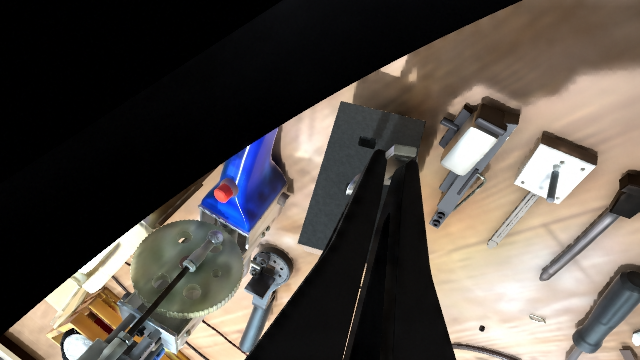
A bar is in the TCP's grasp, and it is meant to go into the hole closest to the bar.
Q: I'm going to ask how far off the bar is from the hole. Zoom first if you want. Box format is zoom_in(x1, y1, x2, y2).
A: zoom_in(310, 150, 410, 250)
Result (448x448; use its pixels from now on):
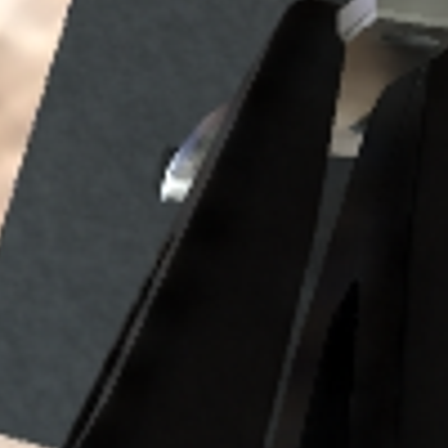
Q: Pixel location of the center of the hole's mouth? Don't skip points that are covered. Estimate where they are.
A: (196, 178)
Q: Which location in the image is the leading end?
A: (183, 190)
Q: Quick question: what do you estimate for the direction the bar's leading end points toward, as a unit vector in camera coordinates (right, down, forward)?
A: [-0.03, 0.11, 0.99]
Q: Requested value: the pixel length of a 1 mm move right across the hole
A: 8.1
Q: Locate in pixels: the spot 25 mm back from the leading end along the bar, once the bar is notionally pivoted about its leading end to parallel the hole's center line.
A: (182, 136)
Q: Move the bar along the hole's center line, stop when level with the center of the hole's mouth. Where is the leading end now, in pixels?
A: (183, 212)
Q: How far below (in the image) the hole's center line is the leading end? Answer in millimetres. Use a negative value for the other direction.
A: 4.3
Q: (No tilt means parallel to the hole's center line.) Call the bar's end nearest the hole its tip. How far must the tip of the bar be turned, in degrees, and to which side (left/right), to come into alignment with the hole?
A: 6 degrees, right
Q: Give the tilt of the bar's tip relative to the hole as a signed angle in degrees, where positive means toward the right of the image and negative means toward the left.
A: -6°
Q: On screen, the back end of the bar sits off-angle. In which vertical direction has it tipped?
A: Down
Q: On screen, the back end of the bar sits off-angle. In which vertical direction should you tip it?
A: Up
